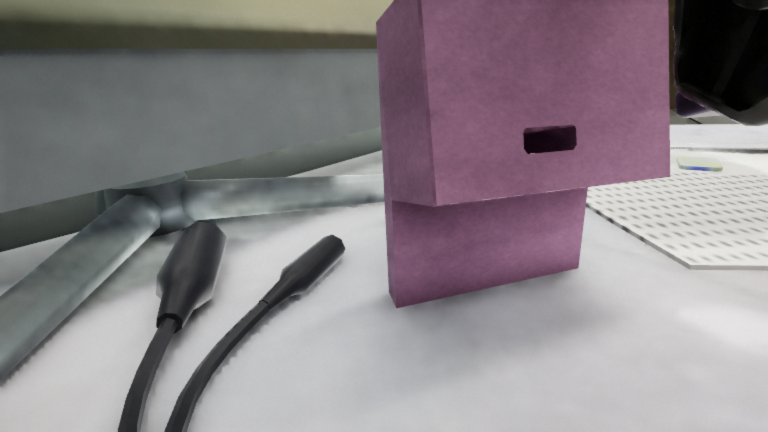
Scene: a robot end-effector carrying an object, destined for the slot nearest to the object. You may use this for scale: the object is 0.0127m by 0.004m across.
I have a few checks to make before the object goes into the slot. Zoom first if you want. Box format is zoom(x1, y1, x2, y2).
zoom(378, 0, 768, 390)
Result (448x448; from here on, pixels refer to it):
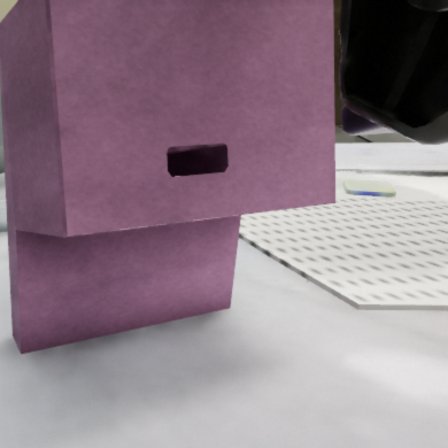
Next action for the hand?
Tilt the object's back end 7° down in the image and 7° farther from the camera, pivoting on its leading end. Shift the object 2.2 mm down in the image and 0.9 mm closer to the camera. Then push it straight in.
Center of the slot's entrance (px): (198, 159)
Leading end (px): (374, 120)
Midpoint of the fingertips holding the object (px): (445, 118)
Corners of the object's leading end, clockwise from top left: (332, 107), (412, 102), (415, 132), (336, 138)
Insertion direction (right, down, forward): [-0.30, -0.09, 0.95]
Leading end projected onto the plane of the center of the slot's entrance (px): (200, 148)
